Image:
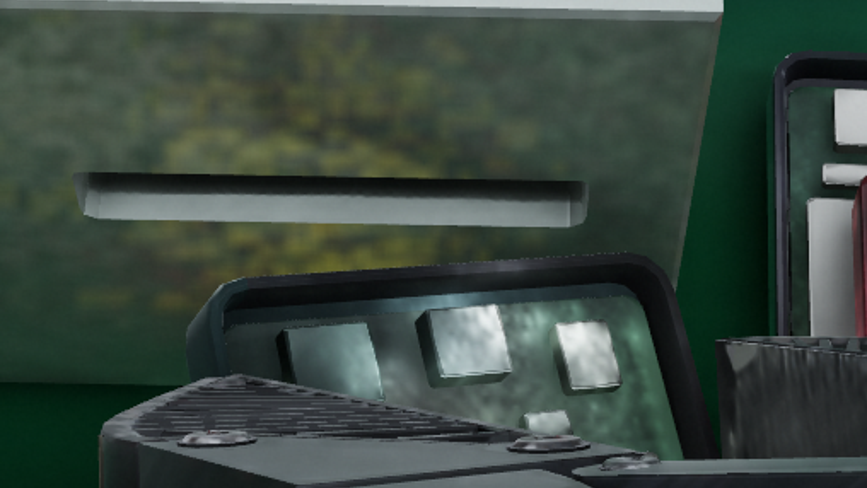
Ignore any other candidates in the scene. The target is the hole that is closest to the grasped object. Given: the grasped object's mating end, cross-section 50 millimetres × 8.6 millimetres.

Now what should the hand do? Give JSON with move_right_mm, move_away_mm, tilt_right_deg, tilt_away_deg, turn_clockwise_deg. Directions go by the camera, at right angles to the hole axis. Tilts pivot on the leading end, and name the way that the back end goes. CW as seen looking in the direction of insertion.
{"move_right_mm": -9.6, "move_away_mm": 4.0, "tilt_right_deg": -14, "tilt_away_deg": -6, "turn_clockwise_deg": -22}
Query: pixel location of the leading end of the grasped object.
(426, 278)
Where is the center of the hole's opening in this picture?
(332, 200)
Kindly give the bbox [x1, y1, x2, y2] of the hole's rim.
[70, 171, 589, 227]
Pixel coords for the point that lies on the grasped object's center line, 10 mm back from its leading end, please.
(449, 374)
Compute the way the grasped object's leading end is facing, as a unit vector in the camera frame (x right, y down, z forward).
[-0.23, -0.88, 0.43]
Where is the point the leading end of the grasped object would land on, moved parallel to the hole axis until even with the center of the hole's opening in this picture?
(429, 184)
